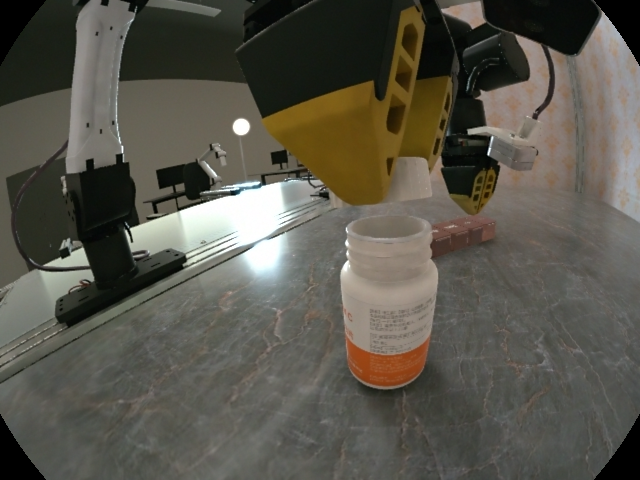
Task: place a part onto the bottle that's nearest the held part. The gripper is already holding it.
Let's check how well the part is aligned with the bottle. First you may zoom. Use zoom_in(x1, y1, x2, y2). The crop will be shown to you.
zoom_in(300, 100, 480, 280)
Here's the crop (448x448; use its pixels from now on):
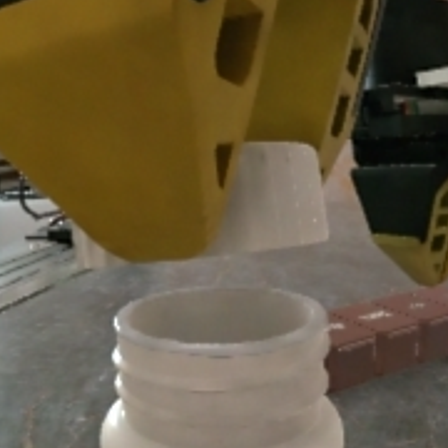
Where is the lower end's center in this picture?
(202, 251)
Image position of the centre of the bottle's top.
(219, 311)
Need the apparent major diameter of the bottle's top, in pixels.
214
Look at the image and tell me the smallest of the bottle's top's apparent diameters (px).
65
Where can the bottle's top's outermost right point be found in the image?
(326, 308)
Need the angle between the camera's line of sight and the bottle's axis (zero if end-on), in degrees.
73
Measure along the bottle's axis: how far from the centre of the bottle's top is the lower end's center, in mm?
9.9 mm
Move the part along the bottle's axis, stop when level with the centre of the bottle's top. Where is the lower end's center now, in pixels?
(205, 309)
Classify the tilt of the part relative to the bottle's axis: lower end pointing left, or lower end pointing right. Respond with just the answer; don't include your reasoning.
right
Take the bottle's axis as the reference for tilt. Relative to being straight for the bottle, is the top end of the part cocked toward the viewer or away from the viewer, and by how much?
Away from the viewer, 9°
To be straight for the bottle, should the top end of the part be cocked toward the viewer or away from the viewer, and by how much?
Toward the viewer, 9°
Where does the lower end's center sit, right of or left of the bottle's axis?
left
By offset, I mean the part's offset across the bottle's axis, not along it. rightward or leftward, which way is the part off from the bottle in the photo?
leftward
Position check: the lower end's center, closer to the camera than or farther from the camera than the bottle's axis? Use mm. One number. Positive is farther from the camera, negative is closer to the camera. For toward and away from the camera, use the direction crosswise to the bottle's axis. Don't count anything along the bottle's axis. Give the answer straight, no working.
1.7
